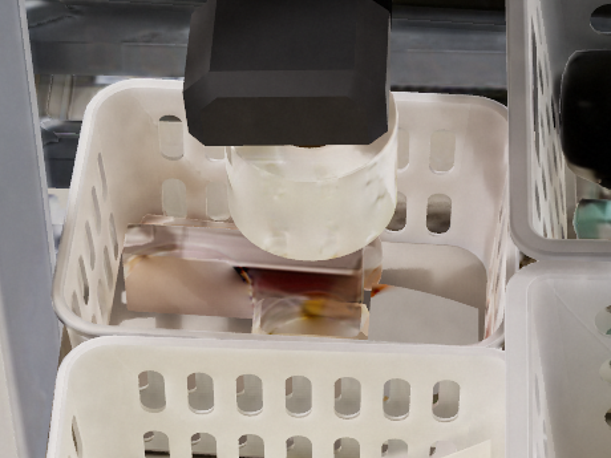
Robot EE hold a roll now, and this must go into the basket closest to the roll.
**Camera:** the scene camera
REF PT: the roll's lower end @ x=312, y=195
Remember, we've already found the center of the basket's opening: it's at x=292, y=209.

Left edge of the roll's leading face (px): x=227, y=197
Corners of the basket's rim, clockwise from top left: x=100, y=81, x=515, y=104, x=503, y=350, x=55, y=321
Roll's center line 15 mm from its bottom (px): x=311, y=167
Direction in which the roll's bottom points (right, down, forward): [0.06, 0.61, 0.79]
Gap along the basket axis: 3.8 mm
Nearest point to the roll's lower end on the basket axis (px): x=292, y=202
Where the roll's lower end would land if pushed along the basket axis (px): x=312, y=202

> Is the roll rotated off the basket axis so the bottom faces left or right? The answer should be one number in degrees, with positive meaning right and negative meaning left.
1.0

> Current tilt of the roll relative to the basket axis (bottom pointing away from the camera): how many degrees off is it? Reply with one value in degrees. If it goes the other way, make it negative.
0.5

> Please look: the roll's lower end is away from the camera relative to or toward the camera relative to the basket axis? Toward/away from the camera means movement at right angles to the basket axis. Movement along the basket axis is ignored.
Away

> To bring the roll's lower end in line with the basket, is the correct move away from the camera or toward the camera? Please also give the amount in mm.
Toward, 3.1 mm
